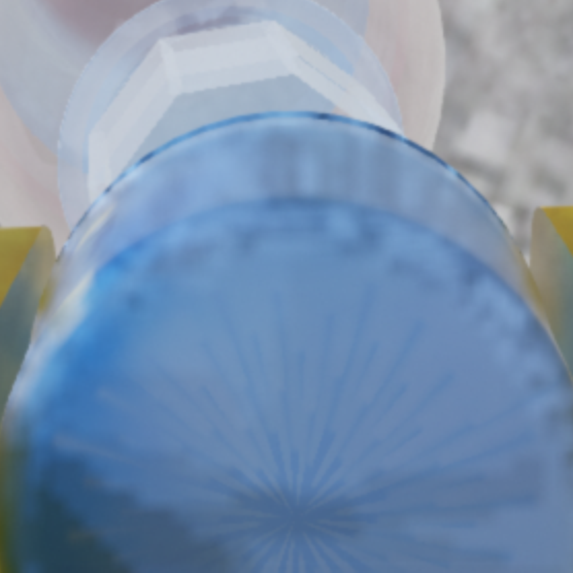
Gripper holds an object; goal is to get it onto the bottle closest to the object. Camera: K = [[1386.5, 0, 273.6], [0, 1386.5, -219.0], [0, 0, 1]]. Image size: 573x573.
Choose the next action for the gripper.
Tilt the object's tail end 6 degrees right and 3 degrees away from the camera, pivoting on its leading end. Move the object 0.7 mm right and 1.7 mm towards the camera. Then guide it straight on.
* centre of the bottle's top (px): (255, 225)
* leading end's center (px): (290, 361)
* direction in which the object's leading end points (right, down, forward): [0.00, 0.01, 1.00]
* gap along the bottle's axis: 20.8 mm
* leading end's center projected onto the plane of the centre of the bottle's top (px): (254, 248)
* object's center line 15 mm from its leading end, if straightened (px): (329, 481)
